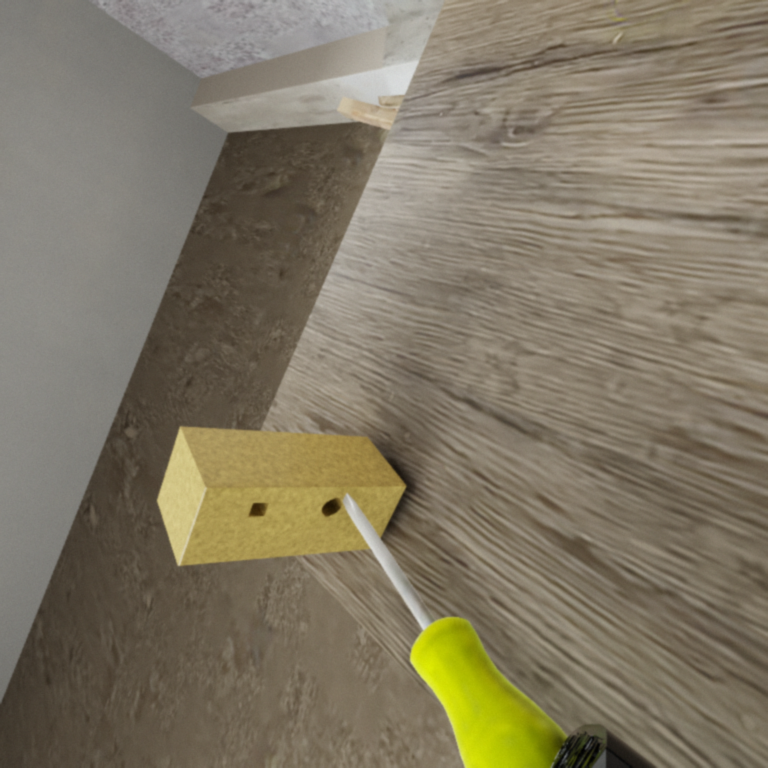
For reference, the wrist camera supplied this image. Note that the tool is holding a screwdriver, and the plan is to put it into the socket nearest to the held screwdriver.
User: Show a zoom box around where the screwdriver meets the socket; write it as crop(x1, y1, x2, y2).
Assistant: crop(280, 440, 400, 560)
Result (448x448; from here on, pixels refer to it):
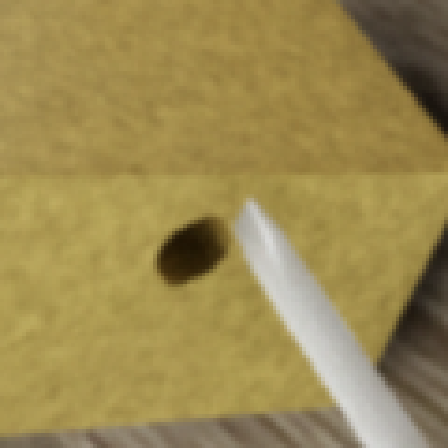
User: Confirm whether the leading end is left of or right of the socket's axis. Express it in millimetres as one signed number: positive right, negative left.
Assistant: 6.9
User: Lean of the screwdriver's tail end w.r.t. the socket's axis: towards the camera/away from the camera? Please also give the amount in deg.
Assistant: Towards, 6 degrees
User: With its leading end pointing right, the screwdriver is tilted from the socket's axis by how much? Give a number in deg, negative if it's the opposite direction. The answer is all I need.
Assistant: 0
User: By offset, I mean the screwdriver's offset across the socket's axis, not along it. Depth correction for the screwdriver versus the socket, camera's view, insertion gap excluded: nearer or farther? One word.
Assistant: farther
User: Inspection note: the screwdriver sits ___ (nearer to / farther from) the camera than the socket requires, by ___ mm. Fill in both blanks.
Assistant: Nearer to, 5.2 mm
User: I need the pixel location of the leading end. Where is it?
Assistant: (243, 214)
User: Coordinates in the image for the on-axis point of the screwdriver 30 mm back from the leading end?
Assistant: (359, 391)
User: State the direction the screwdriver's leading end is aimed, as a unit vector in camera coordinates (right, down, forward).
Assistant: [-0.45, -0.45, 0.77]
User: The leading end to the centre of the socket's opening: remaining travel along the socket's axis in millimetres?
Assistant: 3.9 mm
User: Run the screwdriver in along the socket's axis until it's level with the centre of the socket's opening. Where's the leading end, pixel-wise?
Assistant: (228, 192)
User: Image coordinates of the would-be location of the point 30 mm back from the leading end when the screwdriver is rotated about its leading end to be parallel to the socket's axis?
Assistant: (370, 405)
